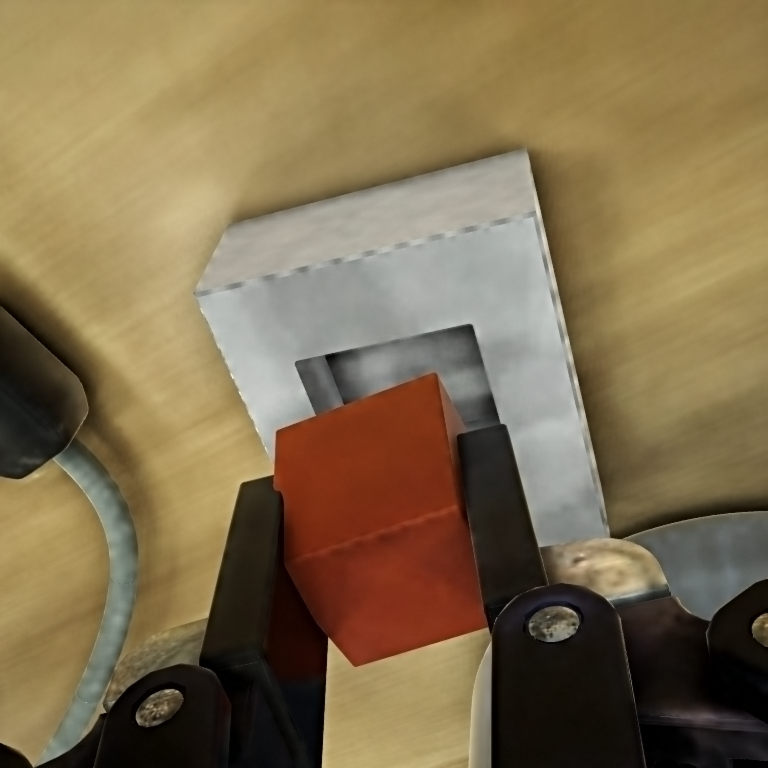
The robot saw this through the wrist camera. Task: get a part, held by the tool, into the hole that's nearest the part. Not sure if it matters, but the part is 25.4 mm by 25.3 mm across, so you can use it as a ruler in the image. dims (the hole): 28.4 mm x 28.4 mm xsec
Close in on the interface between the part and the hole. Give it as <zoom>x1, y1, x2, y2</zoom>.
<zoom>170, 180, 630, 640</zoom>
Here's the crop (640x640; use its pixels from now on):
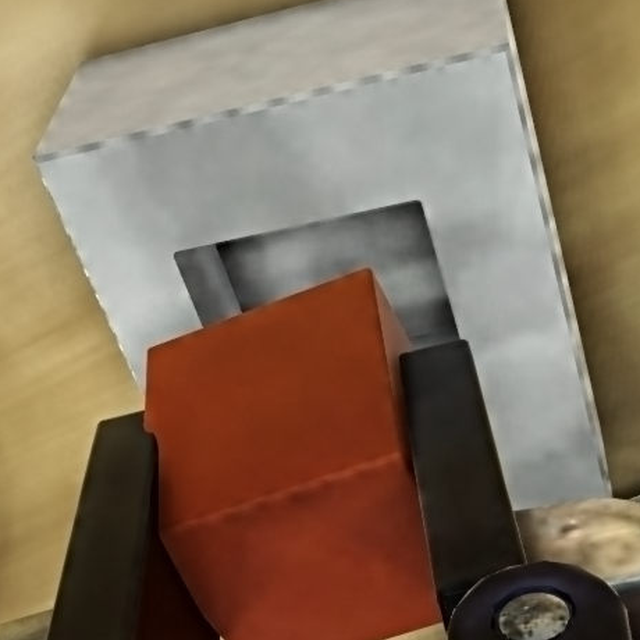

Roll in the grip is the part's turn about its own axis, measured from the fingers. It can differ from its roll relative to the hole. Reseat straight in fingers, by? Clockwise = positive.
+9°

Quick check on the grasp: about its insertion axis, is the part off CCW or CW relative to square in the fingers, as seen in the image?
CCW

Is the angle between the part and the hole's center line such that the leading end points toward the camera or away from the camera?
Toward

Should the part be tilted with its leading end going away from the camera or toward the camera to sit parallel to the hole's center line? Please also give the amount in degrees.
Away, 6°

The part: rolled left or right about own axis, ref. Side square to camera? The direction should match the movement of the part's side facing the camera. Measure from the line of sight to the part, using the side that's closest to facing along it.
Left

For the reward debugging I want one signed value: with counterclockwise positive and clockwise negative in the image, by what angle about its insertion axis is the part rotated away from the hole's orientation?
7°

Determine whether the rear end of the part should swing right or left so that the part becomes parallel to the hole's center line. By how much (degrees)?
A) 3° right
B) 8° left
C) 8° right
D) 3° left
B

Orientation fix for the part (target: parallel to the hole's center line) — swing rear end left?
Yes
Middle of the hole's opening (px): (329, 328)
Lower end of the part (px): (304, 384)
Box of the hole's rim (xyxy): [171, 198, 477, 441]
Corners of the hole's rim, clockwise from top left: (171, 252), (420, 198), (477, 400), (250, 441)
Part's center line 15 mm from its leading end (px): (314, 491)
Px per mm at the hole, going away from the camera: 7.0
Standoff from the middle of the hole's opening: 10.1 mm
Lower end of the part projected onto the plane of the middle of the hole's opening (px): (310, 329)
